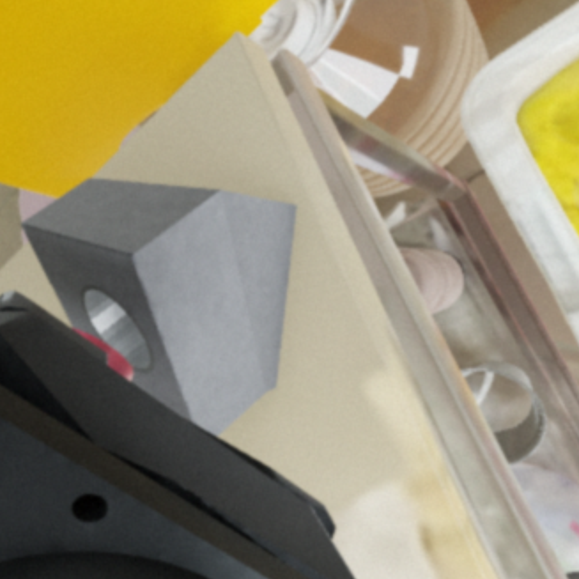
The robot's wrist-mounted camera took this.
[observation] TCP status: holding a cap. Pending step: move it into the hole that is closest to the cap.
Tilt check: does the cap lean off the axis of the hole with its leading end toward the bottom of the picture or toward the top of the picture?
up

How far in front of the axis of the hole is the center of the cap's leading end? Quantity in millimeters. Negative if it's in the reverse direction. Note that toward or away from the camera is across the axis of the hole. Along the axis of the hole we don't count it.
12.0

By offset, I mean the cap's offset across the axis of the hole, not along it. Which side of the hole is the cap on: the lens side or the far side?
the lens side

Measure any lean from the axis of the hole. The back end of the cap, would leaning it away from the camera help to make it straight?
Yes

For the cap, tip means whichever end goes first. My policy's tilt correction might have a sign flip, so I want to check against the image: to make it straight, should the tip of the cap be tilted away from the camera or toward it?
The tip should be tilted toward the camera.
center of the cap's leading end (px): x=87, y=353
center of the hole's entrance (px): x=115, y=330
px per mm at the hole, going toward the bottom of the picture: 2.7
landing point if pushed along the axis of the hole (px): x=125, y=323
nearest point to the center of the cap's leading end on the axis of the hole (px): x=79, y=358
